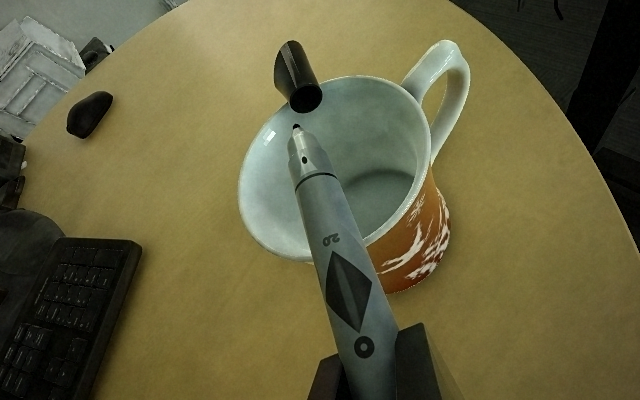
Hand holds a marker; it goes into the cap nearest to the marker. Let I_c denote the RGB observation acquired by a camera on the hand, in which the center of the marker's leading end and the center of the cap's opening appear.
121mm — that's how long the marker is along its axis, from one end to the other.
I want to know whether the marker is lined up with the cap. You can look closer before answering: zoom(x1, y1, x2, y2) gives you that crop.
zoom(210, 70, 370, 230)
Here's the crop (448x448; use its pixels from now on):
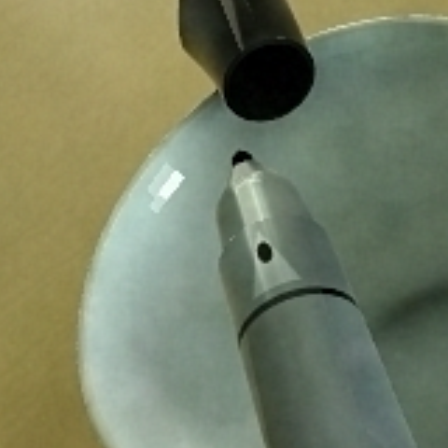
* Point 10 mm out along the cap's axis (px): (286, 120)
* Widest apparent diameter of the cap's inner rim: 85 px
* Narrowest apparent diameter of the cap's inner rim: 67 px
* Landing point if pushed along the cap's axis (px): (205, 64)
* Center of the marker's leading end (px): (237, 148)
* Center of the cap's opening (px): (269, 81)
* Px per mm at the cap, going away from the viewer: 4.9
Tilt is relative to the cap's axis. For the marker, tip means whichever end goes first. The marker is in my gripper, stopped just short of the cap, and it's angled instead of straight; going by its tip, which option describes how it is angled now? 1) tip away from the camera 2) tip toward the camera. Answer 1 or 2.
1
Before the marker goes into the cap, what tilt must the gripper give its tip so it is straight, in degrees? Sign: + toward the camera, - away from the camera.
+5°
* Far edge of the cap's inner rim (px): (281, 112)
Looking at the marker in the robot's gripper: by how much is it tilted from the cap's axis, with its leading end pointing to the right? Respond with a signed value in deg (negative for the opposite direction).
1
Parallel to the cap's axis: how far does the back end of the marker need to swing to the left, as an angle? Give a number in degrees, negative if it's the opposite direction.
-1
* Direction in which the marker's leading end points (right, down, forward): [-0.25, -0.76, 0.60]
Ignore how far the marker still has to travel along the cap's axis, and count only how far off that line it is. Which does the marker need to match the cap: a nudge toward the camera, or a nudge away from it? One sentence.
It needs a nudge away from the camera.
